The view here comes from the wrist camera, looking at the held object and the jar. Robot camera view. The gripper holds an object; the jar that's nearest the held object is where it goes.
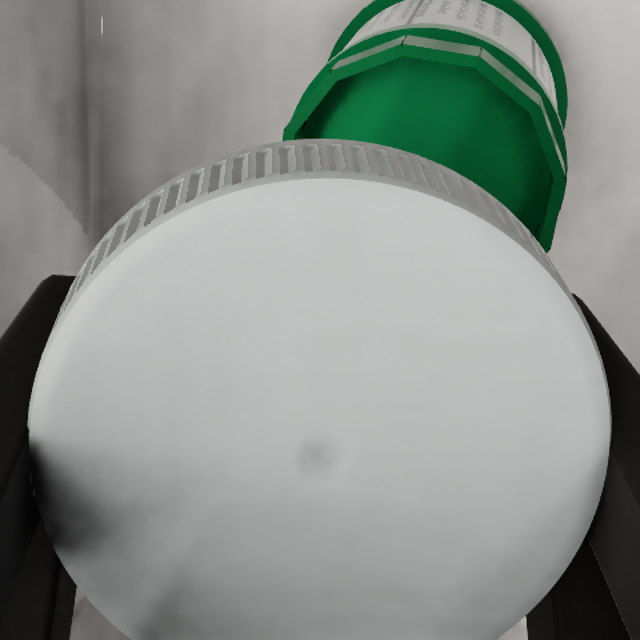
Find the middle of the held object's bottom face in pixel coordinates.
(319, 401)
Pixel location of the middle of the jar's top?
(417, 189)
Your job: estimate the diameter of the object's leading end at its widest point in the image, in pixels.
537
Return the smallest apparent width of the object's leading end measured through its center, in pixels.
484
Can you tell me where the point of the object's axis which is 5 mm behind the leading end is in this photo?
(322, 431)
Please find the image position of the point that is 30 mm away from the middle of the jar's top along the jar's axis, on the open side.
(390, 280)
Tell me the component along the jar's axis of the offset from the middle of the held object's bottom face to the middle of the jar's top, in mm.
55
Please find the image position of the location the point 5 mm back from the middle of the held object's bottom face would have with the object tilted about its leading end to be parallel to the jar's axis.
(307, 433)
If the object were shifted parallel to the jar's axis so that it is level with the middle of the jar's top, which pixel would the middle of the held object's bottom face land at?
(395, 189)
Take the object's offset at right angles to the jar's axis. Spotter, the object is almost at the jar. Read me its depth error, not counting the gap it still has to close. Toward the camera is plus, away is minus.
-1 mm
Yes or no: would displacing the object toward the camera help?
Yes
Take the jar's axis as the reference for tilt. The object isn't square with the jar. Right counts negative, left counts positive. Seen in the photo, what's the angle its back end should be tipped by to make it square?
11°
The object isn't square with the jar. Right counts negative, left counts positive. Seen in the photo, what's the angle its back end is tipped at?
-11°
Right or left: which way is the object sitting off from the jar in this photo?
left
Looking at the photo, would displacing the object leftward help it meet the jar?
No
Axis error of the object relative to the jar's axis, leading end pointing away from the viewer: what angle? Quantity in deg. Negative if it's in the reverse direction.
5
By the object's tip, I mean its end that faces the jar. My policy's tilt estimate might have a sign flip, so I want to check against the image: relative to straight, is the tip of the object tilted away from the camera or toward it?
The tip is tilted away from the camera.
